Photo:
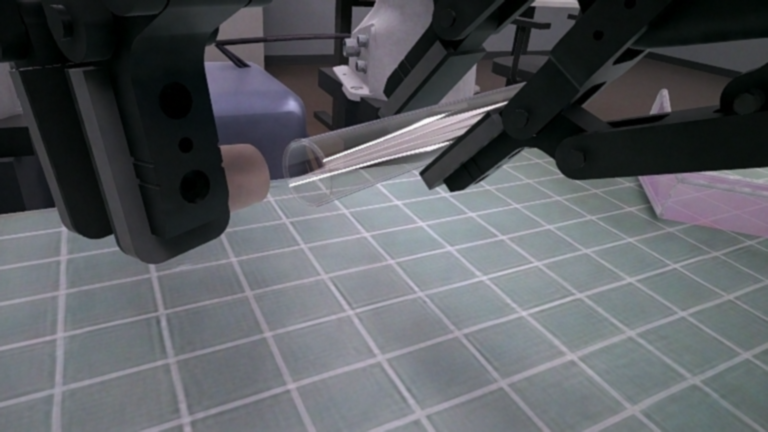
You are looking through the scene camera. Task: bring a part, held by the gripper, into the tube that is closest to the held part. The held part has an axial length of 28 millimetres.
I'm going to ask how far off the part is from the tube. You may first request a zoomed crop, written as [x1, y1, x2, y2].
[200, 90, 340, 230]
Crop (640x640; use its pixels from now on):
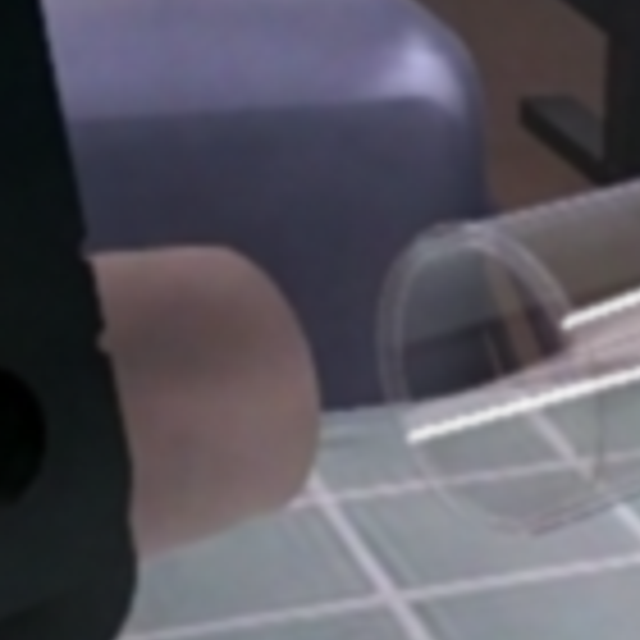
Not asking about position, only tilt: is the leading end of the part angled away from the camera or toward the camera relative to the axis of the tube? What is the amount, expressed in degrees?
Away, 1 degree
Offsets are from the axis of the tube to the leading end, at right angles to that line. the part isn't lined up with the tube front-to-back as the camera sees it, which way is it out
back, away from the camera
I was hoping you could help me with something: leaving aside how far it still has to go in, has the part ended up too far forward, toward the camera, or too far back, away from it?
back
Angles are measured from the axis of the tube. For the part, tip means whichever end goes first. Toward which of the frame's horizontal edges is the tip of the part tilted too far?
Toward the bottom edge
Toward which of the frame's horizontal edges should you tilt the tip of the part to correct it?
Toward the top edge
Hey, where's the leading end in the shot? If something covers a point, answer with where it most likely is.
[241, 380]
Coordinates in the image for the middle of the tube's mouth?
[479, 387]
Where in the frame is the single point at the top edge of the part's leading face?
[202, 246]
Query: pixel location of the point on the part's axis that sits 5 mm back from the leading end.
[165, 397]
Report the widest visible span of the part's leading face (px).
277 px
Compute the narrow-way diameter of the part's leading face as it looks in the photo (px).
153 px
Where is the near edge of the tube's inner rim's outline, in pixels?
[566, 362]
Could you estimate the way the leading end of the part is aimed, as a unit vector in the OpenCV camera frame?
[0.66, -0.25, 0.71]
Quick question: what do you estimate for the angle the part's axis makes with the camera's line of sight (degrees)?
57 degrees
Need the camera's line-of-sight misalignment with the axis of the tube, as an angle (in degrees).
53 degrees
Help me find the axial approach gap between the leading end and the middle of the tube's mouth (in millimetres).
13.0 mm
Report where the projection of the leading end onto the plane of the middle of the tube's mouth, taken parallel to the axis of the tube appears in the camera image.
[421, 328]
